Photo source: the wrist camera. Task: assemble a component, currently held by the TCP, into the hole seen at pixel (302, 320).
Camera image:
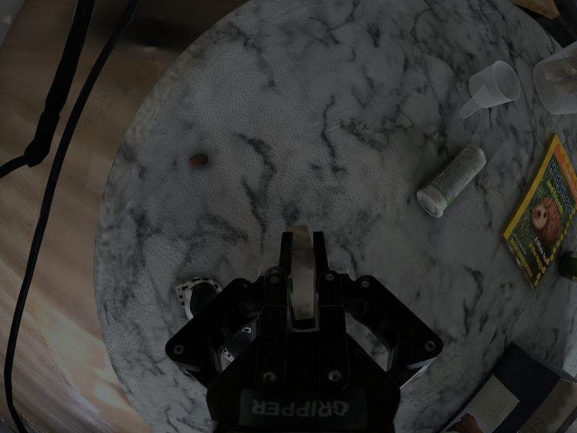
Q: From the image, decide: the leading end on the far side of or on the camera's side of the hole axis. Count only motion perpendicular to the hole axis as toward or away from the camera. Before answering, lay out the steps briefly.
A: Leading end at [302, 307], hole at [302, 320]
Gap along the axis ≈ 3.5 mm
Pushed straight in, it lands at [302, 309]
Its miss has a component of 10.6 px away from the camera
Scale that way ≈ 0.99 px/mm
Offset = 10.6 / 0.99 = 10.7 mm
Answer: Far side
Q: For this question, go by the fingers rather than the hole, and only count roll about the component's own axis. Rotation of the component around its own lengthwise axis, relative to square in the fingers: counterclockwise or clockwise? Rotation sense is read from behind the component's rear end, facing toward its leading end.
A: Counterclockwise
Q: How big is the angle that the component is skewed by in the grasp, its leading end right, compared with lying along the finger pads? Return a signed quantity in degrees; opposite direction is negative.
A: 2
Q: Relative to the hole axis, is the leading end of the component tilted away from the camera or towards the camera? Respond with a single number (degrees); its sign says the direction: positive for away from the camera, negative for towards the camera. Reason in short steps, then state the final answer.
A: If it were straight, the component would be seen about 35° from end-on
It's seen about 36° from end-on
Its rear end leans 36 - 35 = 1° away from the camera, so its leading end points towards the camera
Answer: -1
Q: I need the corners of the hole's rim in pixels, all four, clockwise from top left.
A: [291, 308], [310, 306], [315, 332], [294, 335]
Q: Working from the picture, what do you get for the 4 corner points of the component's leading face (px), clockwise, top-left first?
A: [291, 297], [308, 294], [313, 318], [295, 321]
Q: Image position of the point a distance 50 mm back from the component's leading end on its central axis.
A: [298, 265]
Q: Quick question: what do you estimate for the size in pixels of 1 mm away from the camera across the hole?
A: 1.0
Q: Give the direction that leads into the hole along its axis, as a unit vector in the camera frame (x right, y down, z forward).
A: [0.08, 0.81, 0.58]
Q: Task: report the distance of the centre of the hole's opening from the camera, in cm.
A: 22.6 cm
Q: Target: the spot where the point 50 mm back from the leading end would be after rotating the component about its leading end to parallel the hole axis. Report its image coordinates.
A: [298, 266]
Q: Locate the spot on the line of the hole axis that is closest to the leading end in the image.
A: [302, 318]
